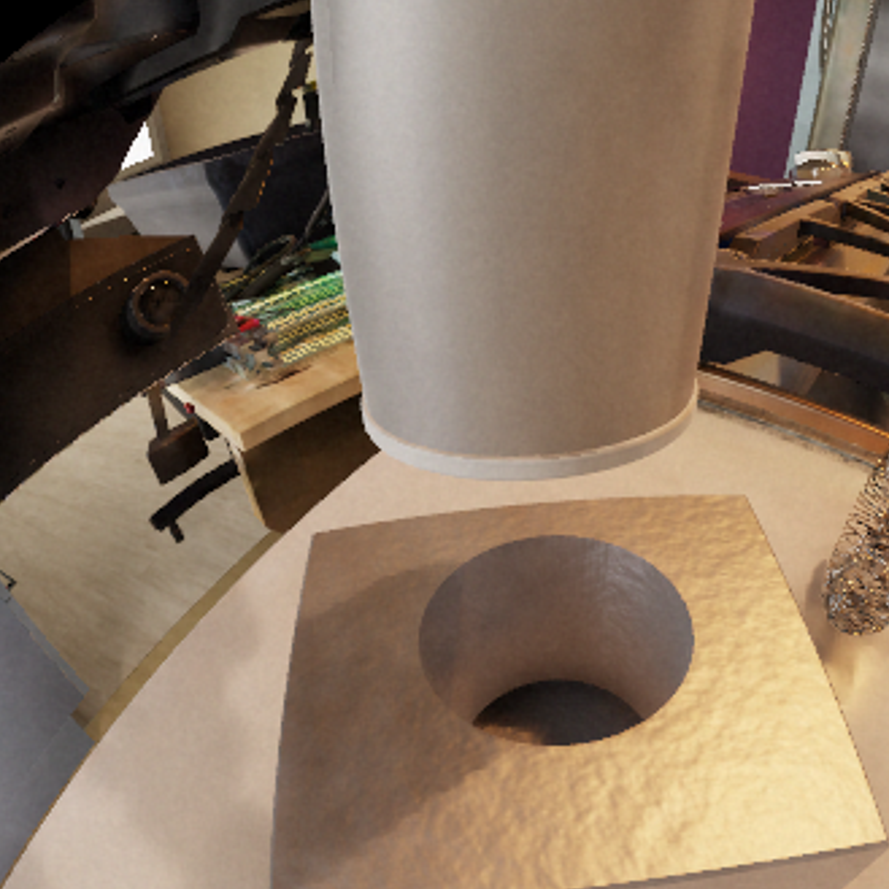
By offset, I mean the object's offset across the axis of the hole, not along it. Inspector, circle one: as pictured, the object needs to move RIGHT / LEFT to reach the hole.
Right

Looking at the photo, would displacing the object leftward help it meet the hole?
No

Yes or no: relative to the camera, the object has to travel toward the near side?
Yes
